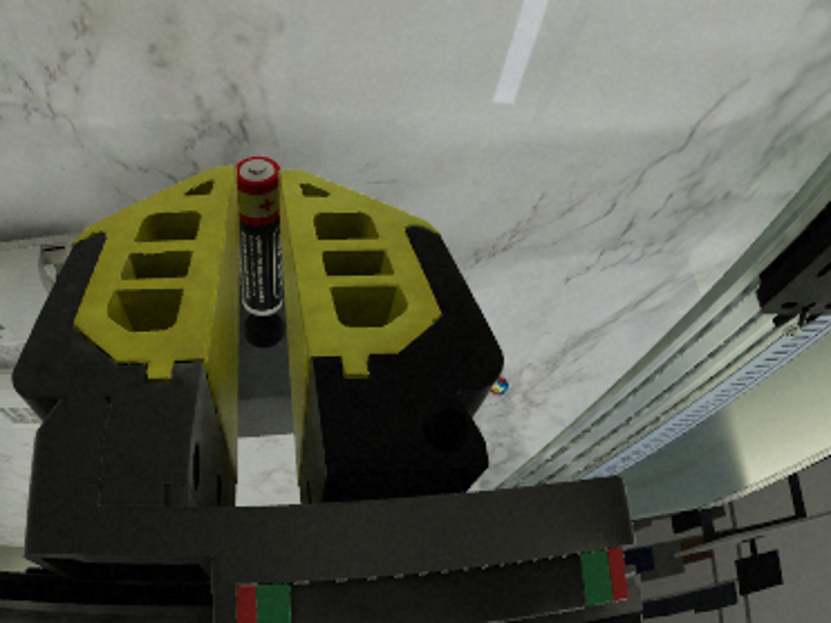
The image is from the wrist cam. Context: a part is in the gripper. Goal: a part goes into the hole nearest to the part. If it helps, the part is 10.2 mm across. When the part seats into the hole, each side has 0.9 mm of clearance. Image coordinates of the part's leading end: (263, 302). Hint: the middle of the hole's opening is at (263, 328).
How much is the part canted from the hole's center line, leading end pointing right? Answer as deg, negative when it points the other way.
-1

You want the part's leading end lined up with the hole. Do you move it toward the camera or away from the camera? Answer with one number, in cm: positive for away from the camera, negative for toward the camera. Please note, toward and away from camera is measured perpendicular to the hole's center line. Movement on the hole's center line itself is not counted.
+0.19

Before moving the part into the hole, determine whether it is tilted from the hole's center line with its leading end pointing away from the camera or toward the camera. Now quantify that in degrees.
toward, 10°

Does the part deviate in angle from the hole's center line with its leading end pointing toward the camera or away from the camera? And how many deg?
toward, 10°
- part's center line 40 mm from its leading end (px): (257, 182)
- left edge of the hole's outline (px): (242, 330)
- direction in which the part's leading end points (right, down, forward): [0.00, 0.60, 0.80]
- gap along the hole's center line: 1.88 cm
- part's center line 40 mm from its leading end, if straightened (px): (256, 207)
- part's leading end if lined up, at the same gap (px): (261, 295)
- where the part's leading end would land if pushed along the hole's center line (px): (265, 334)
